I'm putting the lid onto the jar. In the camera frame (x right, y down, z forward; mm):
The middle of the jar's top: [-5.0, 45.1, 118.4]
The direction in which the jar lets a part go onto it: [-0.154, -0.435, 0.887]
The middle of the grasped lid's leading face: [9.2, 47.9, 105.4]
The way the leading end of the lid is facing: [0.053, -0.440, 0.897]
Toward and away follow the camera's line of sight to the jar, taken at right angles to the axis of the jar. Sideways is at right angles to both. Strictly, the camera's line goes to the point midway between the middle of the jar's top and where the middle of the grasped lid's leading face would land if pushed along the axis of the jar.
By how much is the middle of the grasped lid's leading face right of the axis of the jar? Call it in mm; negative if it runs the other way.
12.3
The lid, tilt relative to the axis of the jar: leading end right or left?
right
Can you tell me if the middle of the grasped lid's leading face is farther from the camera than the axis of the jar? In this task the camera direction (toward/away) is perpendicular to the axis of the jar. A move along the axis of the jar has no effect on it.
no
